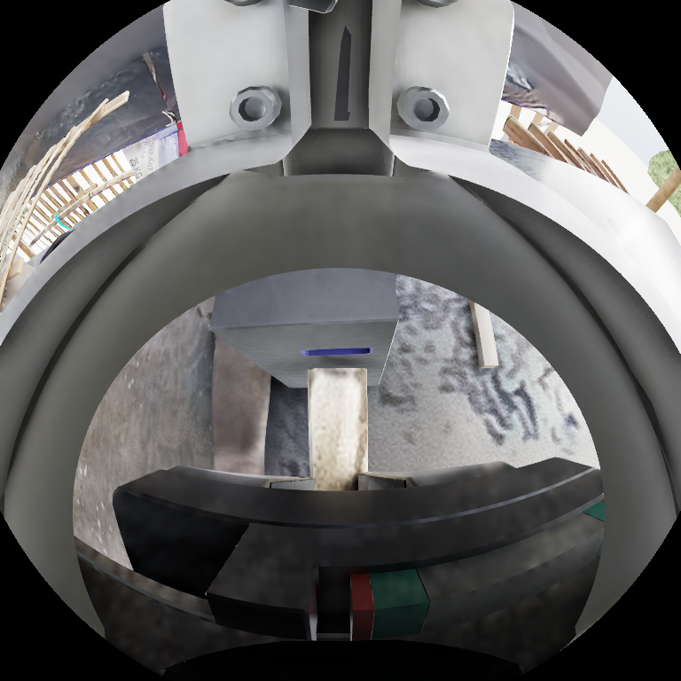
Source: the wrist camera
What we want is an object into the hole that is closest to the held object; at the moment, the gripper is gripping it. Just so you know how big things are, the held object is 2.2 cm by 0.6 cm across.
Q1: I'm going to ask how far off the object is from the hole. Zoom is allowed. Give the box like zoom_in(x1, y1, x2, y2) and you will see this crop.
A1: zoom_in(220, 310, 440, 530)
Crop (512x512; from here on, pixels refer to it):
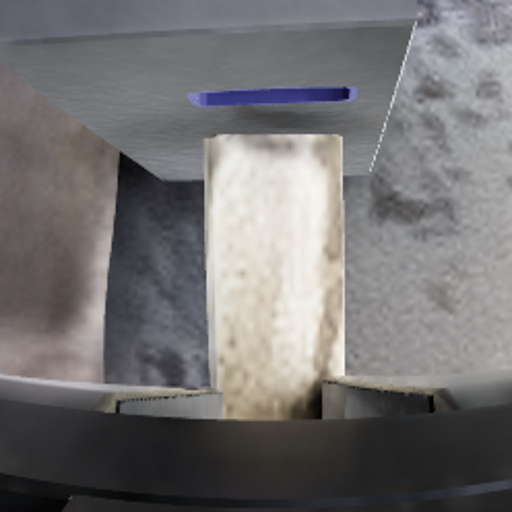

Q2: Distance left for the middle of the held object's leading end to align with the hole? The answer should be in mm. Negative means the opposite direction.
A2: 0.2

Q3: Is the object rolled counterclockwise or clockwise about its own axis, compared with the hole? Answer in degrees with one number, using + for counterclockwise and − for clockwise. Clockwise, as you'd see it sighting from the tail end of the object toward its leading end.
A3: -23

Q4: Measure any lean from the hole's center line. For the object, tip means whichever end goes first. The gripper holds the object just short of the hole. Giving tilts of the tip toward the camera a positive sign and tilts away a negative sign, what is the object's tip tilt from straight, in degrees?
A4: +13°

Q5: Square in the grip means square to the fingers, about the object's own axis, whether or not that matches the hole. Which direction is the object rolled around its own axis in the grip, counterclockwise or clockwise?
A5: Clockwise

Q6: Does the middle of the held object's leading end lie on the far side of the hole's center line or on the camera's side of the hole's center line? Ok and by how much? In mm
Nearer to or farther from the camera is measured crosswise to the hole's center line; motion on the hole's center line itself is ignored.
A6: Far side, 8.4 mm

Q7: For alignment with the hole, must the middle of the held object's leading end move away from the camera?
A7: No
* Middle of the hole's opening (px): [272, 96]
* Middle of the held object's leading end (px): [274, 135]
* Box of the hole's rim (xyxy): [194, 87, 350, 105]
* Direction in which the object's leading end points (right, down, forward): [-0.02, -0.99, 0.14]
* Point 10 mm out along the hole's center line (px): [273, 162]
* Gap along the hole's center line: 3.8 mm
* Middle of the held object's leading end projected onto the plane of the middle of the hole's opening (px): [273, 112]
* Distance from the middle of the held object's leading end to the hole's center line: 8.4 mm
